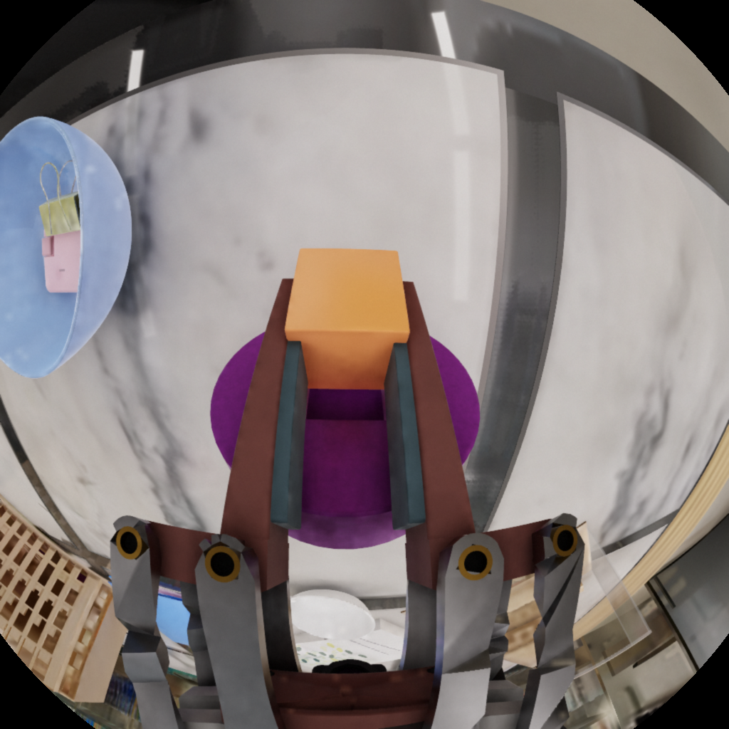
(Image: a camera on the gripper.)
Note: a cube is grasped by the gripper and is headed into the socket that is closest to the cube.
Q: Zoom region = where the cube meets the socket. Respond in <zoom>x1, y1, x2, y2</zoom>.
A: <zoom>200, 220, 440, 460</zoom>
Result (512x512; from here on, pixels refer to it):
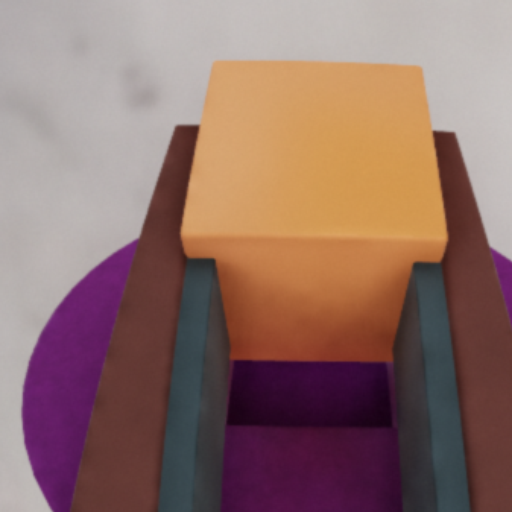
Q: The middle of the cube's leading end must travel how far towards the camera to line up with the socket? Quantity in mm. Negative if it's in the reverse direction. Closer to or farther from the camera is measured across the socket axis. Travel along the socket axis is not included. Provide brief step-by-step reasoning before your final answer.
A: Leading end at [311, 272], socket at [310, 350]
Gap along the axis ≈ 15.9 mm
Pushed straight in, it lands at [310, 349]
Its miss has a component of 0.3 px further from the camera
Scale that way ≈ 4.34 px/mm
Offset = 0.3 / 4.34 = 0.1 mm
Answer: 0.1
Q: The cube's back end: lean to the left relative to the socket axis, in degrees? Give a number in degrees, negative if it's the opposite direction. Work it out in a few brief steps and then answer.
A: Leading end at [311, 272]
20 mm back along its center line: [314, 178]
If it were straight, that would be at [314, 151]
The difference has a component of 0.9 px to the right
At about 7.94 px/mm, that's 0.9 / 7.94 = 0.1 mm
Its back end leans asin(0.1 / 20) = 0° that way
Answer: 0
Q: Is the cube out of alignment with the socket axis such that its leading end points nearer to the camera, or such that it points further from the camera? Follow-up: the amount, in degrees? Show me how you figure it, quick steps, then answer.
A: If it were straight, the cube would be seen about 52° from end-on
It's seen about 35° from end-on
Its back end leans 52 - 35 = 17° nearer to the camera, so its leading end points further from the camera
Answer: Further, 17°
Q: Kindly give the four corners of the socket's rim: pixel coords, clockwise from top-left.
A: [229, 286], [393, 289], [409, 427], [208, 424]
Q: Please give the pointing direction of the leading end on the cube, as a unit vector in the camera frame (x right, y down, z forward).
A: [-0.06, 0.54, 0.84]
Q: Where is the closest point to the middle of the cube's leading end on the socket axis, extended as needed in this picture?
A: [311, 273]
